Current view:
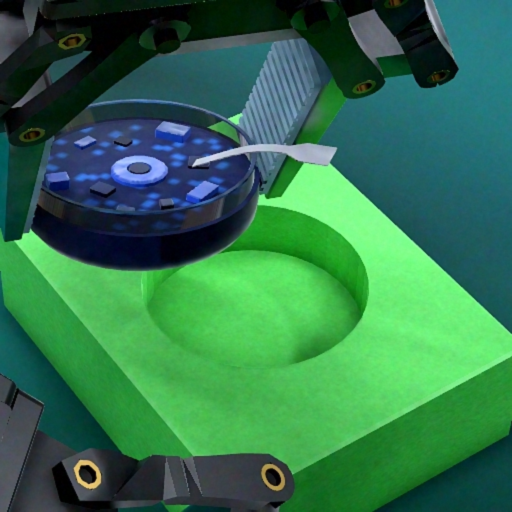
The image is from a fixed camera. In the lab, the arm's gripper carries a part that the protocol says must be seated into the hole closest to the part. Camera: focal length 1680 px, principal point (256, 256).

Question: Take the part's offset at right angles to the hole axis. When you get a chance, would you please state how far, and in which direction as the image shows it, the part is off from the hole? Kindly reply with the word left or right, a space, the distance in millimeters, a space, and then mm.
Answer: left 33.2 mm

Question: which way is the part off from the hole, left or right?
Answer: left

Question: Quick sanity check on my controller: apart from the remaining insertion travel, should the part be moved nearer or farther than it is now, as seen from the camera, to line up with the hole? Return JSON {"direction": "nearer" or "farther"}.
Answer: {"direction": "farther"}

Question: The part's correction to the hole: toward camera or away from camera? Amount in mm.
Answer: Away from camera, 6.4 mm.

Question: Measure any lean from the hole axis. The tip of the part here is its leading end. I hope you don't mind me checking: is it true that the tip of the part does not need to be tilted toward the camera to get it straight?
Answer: Yes

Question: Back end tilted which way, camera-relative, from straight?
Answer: Away from the camera.
